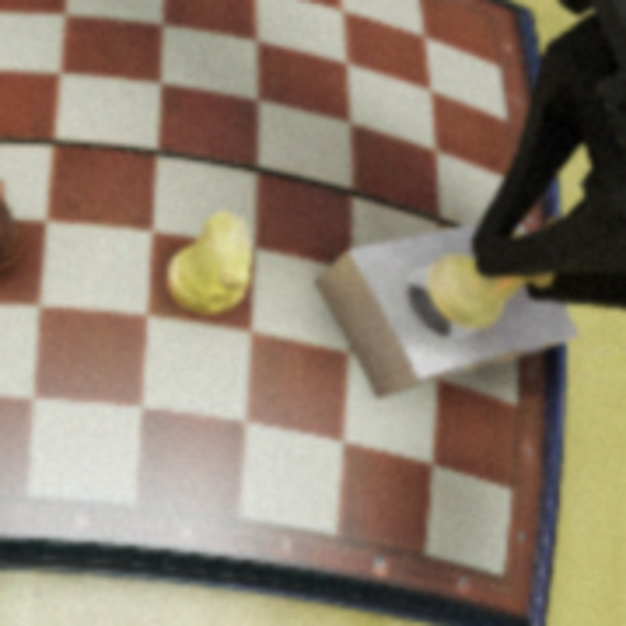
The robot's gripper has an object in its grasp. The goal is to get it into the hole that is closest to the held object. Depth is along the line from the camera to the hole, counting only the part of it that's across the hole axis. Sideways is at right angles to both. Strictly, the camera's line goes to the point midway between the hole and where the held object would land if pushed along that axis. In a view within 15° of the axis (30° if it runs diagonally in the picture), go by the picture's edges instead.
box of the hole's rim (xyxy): [407, 265, 479, 338]
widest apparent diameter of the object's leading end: 78 px
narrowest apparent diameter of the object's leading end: 43 px
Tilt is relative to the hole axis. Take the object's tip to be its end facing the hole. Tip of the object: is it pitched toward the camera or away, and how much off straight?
Toward, 14°
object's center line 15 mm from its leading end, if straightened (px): (479, 283)
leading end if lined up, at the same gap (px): (455, 295)
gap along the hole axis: 7.6 mm
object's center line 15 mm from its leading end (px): (487, 280)
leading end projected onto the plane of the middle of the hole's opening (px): (444, 302)
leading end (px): (456, 296)
